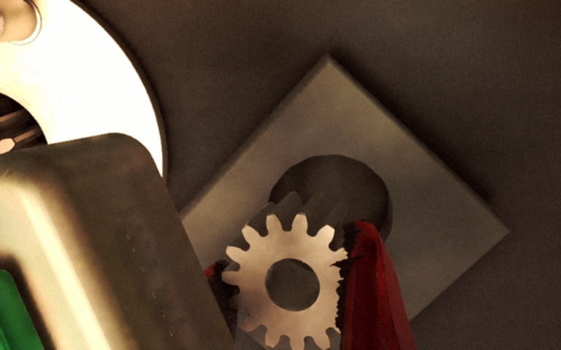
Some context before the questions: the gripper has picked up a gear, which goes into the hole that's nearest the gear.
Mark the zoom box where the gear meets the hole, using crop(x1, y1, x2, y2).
crop(110, 70, 390, 350)
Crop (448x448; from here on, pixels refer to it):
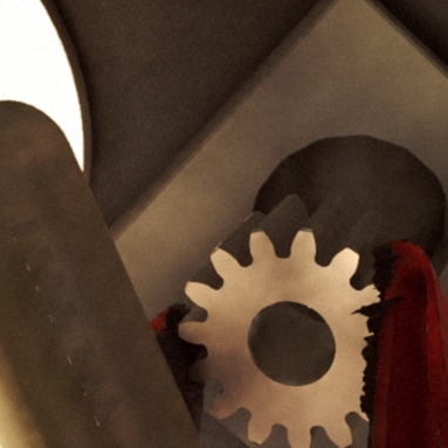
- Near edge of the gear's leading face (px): x=316, y=191
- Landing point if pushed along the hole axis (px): x=321, y=260
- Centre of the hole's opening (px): x=351, y=233
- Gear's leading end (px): x=321, y=294
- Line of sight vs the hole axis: 19.9°
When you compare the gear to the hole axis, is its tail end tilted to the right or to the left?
Left
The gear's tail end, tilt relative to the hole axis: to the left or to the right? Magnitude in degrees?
12.2° left
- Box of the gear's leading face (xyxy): [219, 192, 427, 393]
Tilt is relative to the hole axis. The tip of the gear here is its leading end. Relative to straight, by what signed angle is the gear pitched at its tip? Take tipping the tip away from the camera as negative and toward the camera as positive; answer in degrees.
-3.9°
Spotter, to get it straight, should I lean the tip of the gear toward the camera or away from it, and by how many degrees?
Toward the camera, 3.9°
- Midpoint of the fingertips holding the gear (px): x=301, y=298
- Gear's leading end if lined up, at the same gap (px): x=354, y=265
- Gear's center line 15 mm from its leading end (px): x=304, y=322
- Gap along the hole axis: 18.8 mm
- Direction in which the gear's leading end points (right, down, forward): [0.26, -0.21, 0.94]
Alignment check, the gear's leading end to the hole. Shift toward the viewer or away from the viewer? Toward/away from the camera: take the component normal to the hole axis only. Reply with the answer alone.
Toward
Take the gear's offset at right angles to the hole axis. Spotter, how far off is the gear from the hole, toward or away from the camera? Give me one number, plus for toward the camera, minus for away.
-5.9 mm
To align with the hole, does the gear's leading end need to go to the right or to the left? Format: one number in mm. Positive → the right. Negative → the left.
+6.8
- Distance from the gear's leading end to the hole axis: 9.0 mm
